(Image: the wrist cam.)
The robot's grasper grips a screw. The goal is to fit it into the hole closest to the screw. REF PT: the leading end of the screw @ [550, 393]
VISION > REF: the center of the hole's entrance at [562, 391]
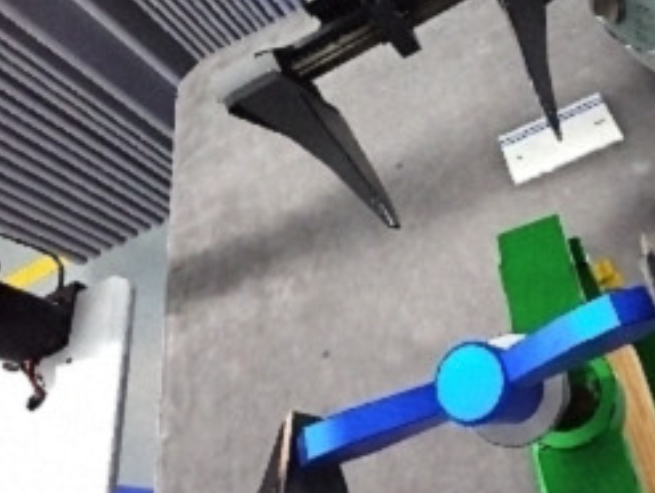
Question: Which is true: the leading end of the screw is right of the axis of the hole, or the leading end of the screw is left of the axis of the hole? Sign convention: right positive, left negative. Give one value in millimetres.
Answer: -2.2

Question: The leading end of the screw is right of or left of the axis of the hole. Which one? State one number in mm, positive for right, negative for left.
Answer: -2.2

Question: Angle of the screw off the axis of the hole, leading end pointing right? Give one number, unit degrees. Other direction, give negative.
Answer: 2

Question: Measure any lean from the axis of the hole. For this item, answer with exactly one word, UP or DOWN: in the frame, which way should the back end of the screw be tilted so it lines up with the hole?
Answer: UP

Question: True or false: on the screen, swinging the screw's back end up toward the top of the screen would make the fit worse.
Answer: False

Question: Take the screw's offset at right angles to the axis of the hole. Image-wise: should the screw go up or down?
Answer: Up

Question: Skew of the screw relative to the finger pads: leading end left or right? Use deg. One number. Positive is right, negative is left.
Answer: 1

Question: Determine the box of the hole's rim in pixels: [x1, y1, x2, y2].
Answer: [527, 355, 598, 430]

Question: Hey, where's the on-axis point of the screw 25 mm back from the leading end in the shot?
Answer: [519, 389]

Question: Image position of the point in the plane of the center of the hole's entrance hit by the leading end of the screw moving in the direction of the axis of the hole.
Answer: [554, 397]

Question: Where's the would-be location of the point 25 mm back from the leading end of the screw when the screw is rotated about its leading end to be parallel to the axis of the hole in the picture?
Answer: [523, 368]
